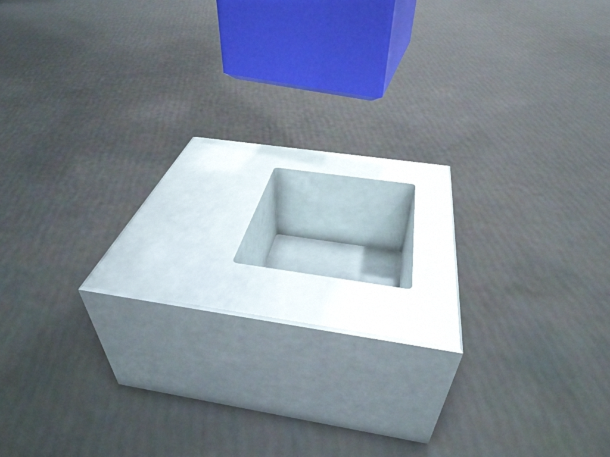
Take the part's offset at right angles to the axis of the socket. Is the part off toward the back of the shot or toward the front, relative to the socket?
Toward the back
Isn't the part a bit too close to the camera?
No
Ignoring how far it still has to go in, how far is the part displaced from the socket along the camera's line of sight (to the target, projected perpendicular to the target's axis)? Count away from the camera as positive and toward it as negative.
+33.2 mm
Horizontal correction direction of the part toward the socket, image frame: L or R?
R
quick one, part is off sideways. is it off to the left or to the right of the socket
to the left
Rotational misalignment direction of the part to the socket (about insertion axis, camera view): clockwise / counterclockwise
clockwise
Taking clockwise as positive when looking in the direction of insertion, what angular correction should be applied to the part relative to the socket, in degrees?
-8°
